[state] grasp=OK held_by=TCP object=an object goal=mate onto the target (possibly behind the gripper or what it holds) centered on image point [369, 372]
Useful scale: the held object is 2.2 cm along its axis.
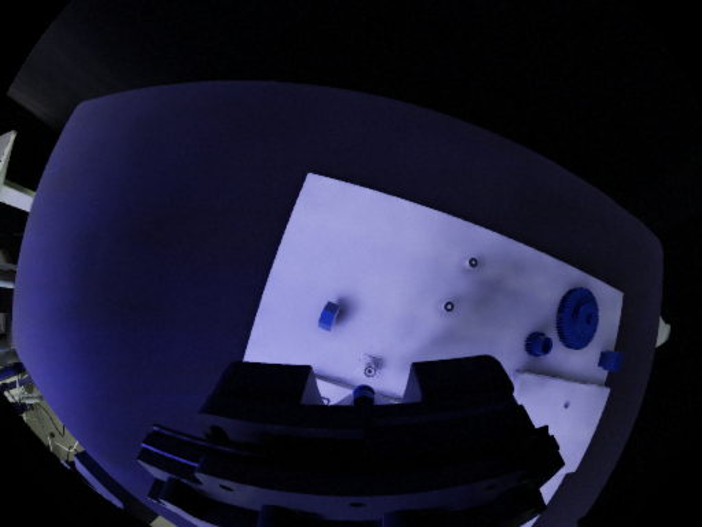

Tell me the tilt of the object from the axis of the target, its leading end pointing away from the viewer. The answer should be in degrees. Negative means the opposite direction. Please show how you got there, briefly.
If it were straight, the object would be seen about 20° from end-on
It's seen about 30° from end-on
Its rear end leans 30 - 20 = 10° away from the viewer, so its leading end points toward the viewer
Answer: -10
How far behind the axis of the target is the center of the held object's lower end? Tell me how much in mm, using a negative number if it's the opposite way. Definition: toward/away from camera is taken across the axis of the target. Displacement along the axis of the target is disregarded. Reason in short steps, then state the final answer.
Leading end at x=363, y=393, target at x=369, y=372
Gap along the axis ≈ 26.2 mm
Pushed straight on, it lands at x=363, y=382
Its miss has a component of 9.3 px away from the viewer
Scale that way ≈ 1.27 px/mm
Offset = 9.3 / 1.27 = 7.3 mm
Answer: 7.3
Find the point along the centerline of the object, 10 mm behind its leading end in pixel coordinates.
x=364, y=401
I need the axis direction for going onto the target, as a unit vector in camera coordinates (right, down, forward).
[0.03, 0.14, 0.99]
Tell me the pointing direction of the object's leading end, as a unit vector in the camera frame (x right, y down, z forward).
[0.03, -0.02, 1.00]
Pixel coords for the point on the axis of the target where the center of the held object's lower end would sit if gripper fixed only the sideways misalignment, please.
x=371, y=382
